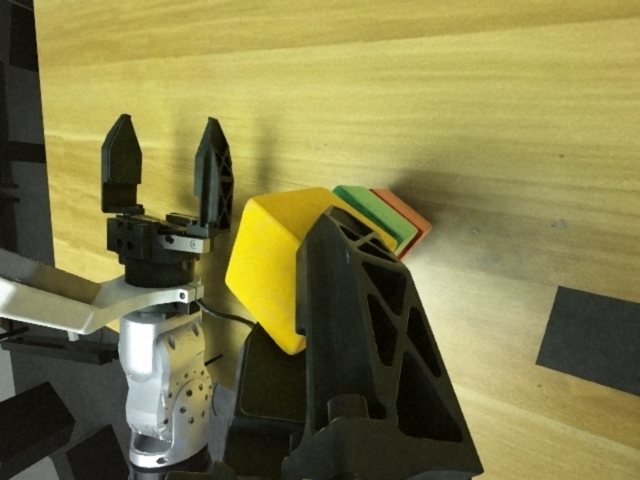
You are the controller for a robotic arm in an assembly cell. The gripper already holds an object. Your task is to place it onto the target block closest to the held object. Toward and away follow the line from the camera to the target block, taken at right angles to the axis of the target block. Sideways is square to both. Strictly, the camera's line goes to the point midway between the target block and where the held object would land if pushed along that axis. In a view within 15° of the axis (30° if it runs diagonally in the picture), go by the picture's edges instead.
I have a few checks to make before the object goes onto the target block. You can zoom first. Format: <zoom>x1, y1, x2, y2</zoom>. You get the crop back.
<zoom>200, 150, 440, 390</zoom>
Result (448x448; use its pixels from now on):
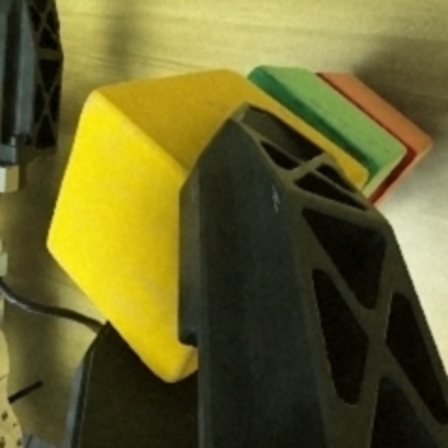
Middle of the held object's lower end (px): [260, 186]
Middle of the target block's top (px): [267, 175]
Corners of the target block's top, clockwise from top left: [253, 61], [381, 167], [280, 285], [172, 182]
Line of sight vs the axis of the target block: 24°
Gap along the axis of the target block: 13.8 mm
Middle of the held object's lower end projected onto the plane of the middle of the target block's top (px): [283, 177]
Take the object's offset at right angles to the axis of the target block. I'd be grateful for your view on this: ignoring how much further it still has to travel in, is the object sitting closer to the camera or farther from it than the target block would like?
closer
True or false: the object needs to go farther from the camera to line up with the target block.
True
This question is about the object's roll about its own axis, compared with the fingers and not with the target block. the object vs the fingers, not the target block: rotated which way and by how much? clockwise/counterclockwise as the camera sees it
counterclockwise, 7°
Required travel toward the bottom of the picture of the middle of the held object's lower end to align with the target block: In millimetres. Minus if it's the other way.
-1.8
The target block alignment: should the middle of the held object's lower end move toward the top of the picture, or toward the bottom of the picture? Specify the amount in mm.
Up, 1.8 mm
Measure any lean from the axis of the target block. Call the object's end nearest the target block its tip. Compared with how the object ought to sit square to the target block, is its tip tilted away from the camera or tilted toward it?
Toward it
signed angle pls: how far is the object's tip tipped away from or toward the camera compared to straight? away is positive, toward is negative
-14°
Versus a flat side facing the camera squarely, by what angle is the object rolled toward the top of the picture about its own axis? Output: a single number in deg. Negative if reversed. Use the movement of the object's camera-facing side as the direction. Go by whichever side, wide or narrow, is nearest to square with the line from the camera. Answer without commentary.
33
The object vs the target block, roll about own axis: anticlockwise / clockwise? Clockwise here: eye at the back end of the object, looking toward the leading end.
Anticlockwise
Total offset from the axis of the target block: 4.2 mm
